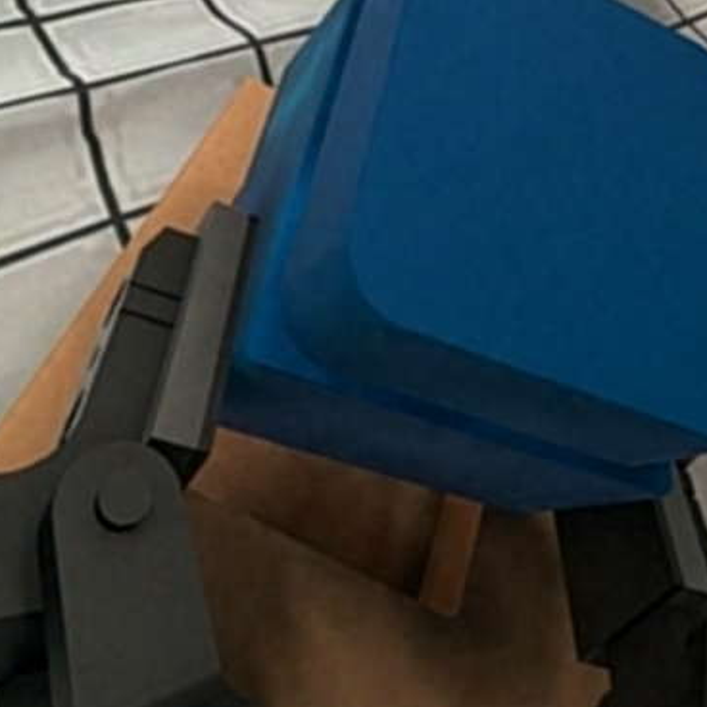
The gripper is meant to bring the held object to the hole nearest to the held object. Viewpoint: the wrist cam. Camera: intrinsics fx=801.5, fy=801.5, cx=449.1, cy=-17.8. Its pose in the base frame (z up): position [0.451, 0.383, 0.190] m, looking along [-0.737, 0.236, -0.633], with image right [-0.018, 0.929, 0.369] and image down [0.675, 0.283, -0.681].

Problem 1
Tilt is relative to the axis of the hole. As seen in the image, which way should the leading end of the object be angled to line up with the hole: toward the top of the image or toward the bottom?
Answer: bottom
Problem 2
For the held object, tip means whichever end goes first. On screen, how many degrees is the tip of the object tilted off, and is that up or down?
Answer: 9°, up
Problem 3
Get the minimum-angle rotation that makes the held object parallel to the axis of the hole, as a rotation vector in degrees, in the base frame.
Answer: [8, -9, 0]
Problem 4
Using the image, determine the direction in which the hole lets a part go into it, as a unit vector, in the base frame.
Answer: [0.00, 0.00, -1.00]
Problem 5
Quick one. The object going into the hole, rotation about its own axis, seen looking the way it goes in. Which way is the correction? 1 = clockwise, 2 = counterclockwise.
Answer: 1
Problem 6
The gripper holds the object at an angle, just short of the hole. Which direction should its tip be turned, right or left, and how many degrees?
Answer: Right, 8 degrees
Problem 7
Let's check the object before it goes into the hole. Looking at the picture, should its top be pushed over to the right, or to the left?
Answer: Left
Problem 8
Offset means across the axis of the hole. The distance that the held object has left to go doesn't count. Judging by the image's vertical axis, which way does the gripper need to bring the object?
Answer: Down
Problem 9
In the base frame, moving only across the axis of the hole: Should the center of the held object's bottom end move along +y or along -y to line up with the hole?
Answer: -y
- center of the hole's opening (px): [349, 339]
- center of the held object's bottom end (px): [396, 270]
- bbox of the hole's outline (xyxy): [86, 136, 536, 621]
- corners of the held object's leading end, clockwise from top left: [286, 60], [551, 177], [525, 516], [161, 410]
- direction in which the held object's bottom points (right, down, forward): [-0.49, 0.52, 0.70]
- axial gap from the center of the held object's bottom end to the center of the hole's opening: 15.7 mm
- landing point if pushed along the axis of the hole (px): [369, 306]
